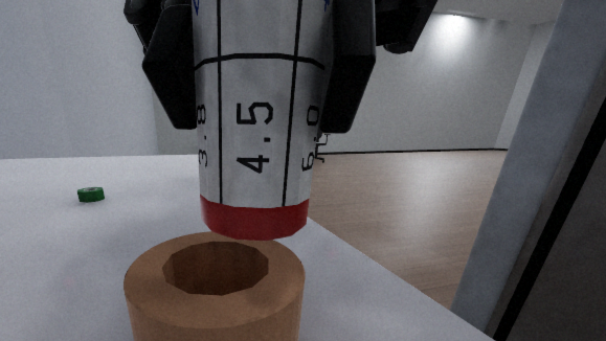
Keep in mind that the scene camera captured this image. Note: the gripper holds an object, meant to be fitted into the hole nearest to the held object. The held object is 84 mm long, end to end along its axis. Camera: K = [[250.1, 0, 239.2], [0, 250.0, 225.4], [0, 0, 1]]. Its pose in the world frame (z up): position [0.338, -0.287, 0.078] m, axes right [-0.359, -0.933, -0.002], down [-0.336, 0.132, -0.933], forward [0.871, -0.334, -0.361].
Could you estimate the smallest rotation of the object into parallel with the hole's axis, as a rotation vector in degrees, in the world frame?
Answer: [-1, 1, 0]
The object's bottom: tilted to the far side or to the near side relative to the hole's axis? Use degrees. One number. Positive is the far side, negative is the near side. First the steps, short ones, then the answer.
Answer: Bottom at (253, 221)
50 mm back along its center line: (260, 17)
If it were straight, that would be at (256, 17)
The difference has a component of 0.3 px to the near side
At about 1.87 px/mm, that's 0.3 / 1.87 = 0.2 mm
Its top leans asin(0.2 / 50) = 0° that way
Answer: 0
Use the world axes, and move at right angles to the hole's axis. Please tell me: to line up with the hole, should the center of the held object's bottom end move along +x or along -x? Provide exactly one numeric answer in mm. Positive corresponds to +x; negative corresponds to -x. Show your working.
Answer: Move right ≈ -11.5 mm, along [-0.34, -0.94, 0.00]
Move to the far side ≈ 0.7 mm, along [0.94, -0.34, 0.00]
x: -11.5 × -0.34 + 0.7 × 0.94 = 4.6 mm
Answer: 4.6
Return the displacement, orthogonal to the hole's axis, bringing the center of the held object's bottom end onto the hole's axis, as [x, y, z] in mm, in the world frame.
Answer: [4.5, 10.6, 0.0]
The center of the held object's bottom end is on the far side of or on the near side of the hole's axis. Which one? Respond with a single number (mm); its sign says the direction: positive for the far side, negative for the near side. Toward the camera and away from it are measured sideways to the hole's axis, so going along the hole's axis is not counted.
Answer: -0.7
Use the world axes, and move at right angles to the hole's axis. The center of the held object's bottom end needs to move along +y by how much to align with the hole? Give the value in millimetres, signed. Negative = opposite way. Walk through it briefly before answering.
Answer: Move right ≈ -11.5 mm, along [-0.34, -0.94, 0.00]
Move to the far side ≈ 0.7 mm, along [0.94, -0.34, 0.00]
y: -11.5 × -0.94 + 0.7 × -0.34 = 10.6 mm
Answer: 10.6
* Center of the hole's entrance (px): (216, 263)
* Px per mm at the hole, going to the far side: 1.6
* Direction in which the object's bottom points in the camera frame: [-0.02, 0.93, 0.36]
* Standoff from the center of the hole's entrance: 14.5 mm
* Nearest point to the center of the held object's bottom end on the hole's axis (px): (215, 221)
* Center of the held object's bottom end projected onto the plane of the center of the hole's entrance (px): (252, 263)
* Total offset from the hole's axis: 11.5 mm
